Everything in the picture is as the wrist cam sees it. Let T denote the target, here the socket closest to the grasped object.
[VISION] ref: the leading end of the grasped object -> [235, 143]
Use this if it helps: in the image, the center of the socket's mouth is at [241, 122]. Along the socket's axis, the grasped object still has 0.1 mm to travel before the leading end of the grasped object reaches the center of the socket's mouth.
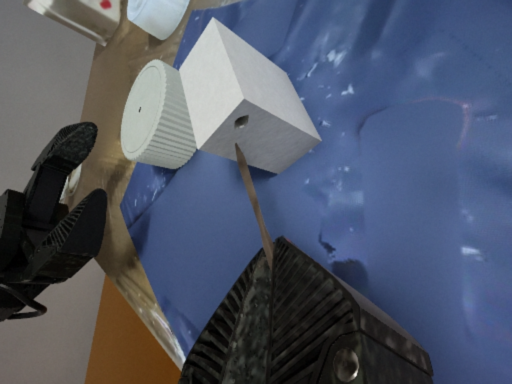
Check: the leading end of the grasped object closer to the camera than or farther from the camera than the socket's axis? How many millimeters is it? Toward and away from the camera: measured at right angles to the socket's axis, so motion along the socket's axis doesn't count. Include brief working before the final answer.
Leading end at [235, 143], socket at [241, 122]
Gap along the axis ≈ 0.1 mm
Pushed straight in, it lands at [235, 143]
Its miss has a component of 18.1 px farther from the camera
Scale that way ≈ 1.51 px/mm
Offset = 18.1 / 1.51 = 12.0 mm
Answer: 12.0 mm farther

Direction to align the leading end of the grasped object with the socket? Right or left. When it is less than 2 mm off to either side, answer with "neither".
right

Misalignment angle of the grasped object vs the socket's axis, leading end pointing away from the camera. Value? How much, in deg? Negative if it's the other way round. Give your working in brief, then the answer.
If it were straight, the grasped object would be seen about 51° from end-on
It's seen about 50° from end-on
Its tail end leans 51 - 50 = 1° closer to the camera, so its leading end points farther from the camera
Answer: 1

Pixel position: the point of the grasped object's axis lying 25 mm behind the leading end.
[250, 188]

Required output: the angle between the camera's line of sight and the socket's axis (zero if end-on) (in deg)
48

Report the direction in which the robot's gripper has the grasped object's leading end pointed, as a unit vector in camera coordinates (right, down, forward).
[-0.28, -0.84, 0.47]
